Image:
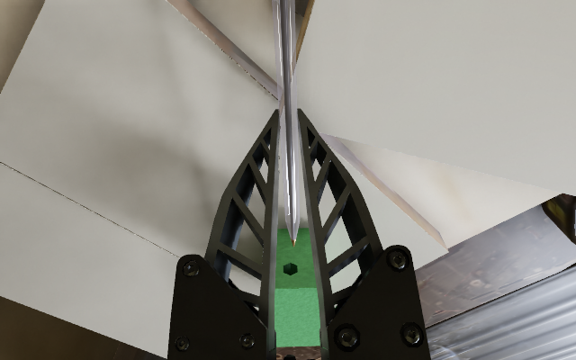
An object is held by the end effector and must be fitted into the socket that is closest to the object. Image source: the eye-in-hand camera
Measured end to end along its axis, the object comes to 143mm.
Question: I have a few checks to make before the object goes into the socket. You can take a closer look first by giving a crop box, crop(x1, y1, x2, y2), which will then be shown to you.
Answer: crop(230, 200, 330, 300)
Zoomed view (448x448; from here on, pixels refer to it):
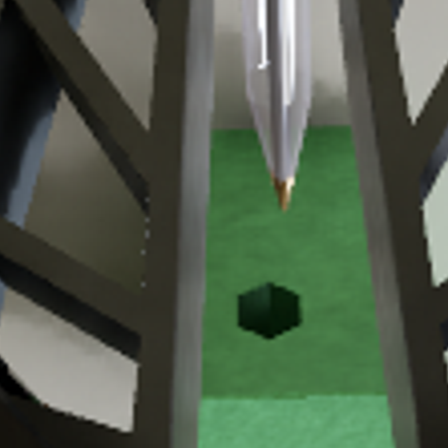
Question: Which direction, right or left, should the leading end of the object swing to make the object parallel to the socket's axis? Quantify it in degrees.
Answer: 0°
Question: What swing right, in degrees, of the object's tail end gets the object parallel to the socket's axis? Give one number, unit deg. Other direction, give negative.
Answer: 0
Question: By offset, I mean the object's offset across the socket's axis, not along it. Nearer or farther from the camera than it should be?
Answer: farther
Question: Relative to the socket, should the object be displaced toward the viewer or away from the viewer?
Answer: Toward the viewer
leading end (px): (284, 208)
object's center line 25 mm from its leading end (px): (277, 46)
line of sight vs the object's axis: 41°
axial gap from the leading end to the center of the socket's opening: 15.7 mm
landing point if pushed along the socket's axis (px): (287, 297)
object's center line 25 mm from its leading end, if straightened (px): (277, 44)
